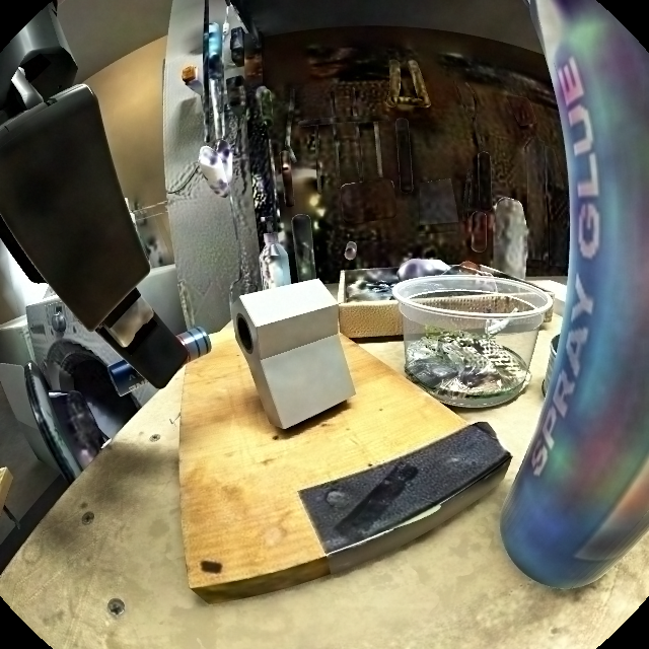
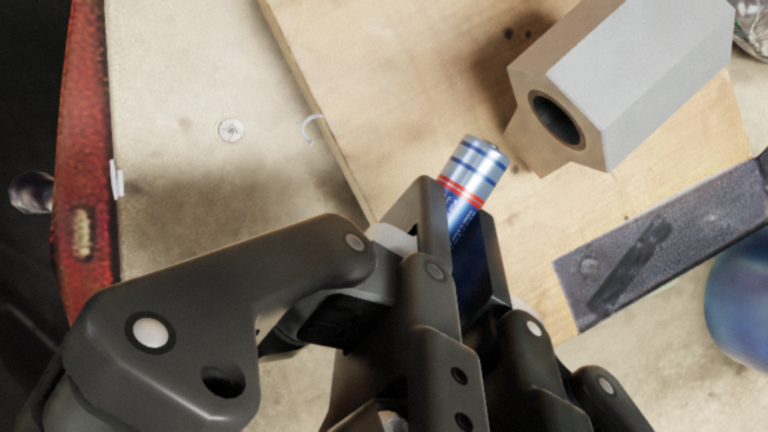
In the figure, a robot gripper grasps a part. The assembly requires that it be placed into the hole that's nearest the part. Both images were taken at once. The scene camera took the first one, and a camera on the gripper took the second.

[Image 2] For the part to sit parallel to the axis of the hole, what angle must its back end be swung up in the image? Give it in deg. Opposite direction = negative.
15
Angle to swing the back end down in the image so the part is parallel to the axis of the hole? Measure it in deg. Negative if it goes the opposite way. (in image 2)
-15
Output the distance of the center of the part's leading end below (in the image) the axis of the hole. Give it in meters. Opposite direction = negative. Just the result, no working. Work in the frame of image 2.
-0.0070
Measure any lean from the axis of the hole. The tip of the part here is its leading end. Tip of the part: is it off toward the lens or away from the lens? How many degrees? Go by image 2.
Toward the lens, 8°
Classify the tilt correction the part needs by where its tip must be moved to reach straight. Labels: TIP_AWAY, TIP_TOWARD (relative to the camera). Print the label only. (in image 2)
TIP_AWAY
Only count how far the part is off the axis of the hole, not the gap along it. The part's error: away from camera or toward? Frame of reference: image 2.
Toward the camera.
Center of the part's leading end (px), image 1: (206, 338)
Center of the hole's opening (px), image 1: (244, 333)
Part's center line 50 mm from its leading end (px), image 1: (113, 381)
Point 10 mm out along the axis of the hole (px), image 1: (225, 339)
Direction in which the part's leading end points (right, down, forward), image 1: [0.59, -0.33, 0.73]
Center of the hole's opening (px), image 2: (556, 120)
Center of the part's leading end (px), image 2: (490, 143)
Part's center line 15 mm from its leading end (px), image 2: (459, 192)
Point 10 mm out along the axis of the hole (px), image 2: (528, 145)
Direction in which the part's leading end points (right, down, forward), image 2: [0.53, -0.84, -0.05]
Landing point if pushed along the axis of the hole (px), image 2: (541, 98)
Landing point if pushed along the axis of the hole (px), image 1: (238, 329)
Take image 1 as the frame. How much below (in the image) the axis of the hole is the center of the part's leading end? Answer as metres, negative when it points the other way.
-0.0029
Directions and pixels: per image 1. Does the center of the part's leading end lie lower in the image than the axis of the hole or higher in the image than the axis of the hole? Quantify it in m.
Higher, 0.0029 m
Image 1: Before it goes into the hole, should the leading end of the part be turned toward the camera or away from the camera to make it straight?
toward
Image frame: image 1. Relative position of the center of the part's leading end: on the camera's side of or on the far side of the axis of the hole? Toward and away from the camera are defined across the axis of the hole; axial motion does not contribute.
Far side
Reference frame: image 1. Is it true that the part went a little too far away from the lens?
Yes
